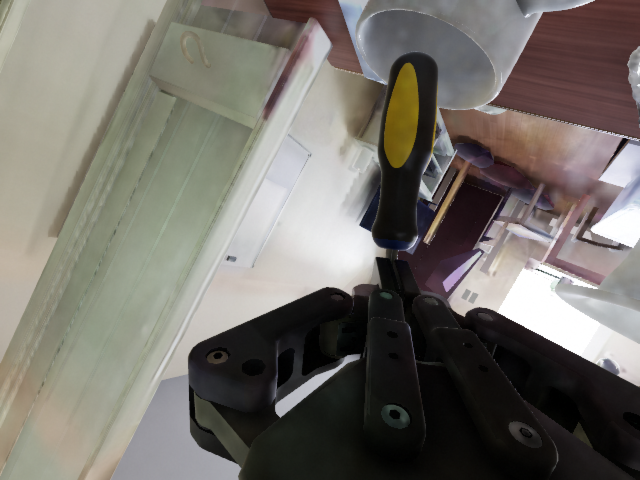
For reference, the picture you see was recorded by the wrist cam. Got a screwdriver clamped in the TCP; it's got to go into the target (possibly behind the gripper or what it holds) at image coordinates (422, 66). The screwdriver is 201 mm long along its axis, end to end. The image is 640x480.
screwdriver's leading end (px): [415, 59]
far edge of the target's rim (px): [407, 94]
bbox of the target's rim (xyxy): [359, 11, 495, 107]
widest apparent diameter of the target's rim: 145 px
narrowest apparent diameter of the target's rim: 80 px
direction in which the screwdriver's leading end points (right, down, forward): [0.12, -0.99, 0.02]
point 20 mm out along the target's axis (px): [404, 100]
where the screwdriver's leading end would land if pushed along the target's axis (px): [417, 55]
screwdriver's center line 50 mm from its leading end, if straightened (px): [368, 146]
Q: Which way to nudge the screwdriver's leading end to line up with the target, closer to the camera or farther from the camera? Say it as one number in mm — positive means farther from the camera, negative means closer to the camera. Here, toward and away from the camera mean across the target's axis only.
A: 7
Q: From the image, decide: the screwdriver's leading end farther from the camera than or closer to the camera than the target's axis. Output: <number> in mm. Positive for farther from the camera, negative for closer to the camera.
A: -7
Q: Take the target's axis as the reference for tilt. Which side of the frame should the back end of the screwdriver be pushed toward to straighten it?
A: Left
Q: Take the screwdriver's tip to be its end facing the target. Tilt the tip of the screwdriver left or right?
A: Right
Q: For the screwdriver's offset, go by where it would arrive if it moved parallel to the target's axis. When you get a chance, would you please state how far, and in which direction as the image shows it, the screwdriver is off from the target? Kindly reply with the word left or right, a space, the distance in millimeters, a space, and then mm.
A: left 6 mm
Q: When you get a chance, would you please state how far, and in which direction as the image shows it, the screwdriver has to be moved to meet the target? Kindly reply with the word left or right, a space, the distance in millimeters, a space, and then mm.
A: right 6 mm
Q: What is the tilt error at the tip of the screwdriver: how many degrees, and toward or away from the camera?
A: 5.4° away from the camera
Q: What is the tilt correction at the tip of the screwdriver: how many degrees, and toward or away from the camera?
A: 5.4° toward the camera
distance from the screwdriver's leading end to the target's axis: 9 mm
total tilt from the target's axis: 21.3 degrees
